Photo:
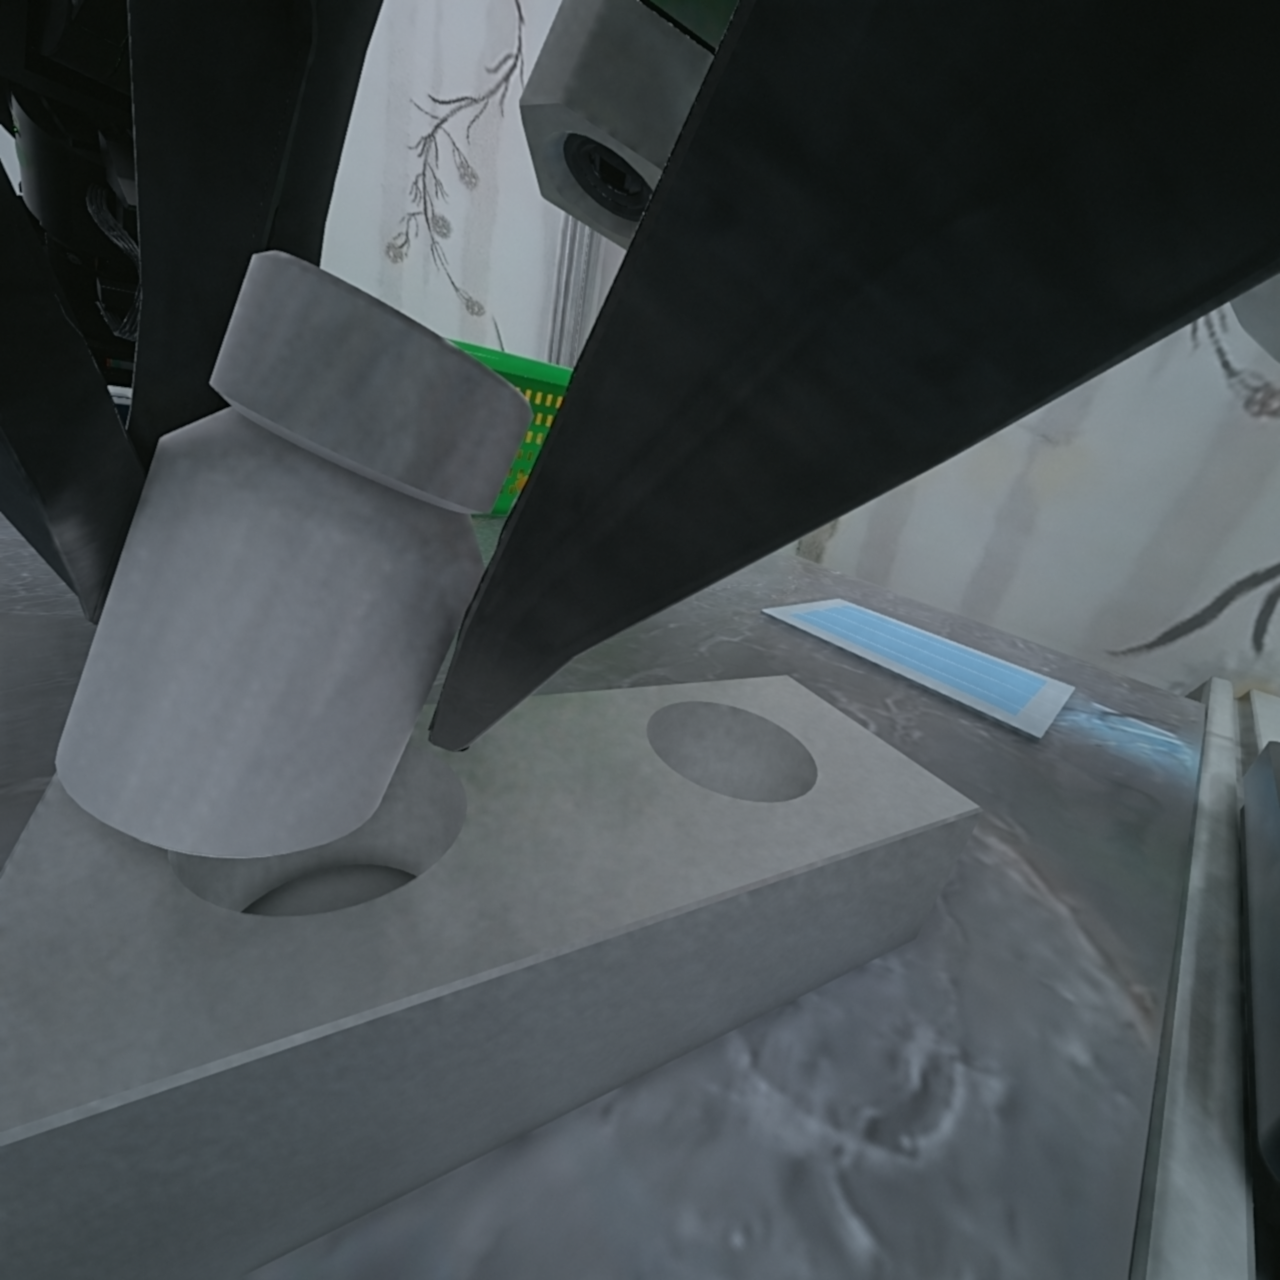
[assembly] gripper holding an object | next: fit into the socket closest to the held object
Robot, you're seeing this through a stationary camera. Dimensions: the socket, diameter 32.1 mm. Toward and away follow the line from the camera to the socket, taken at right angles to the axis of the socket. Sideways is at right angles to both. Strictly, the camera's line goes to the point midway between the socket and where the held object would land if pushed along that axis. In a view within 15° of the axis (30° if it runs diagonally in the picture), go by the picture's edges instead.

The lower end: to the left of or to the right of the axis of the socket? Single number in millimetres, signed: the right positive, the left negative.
-9.3

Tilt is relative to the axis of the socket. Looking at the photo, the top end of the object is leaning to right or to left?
right

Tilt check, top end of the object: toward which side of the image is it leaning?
Right

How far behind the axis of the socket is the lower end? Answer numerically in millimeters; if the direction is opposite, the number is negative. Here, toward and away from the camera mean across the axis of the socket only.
-0.3

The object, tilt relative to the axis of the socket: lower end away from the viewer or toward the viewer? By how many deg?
1 deg toward

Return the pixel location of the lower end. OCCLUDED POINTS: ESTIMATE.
[239, 777]

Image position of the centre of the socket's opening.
[334, 808]

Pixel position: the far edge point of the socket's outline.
[324, 738]

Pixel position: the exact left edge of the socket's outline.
[168, 837]

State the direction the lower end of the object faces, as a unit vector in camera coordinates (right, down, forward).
[-0.45, 0.88, 0.16]

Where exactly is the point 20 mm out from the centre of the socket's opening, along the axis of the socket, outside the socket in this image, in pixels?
[332, 667]

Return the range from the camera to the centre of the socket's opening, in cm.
8.3 cm

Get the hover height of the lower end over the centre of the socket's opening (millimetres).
6.9

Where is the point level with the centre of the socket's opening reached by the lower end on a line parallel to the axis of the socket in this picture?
[243, 826]
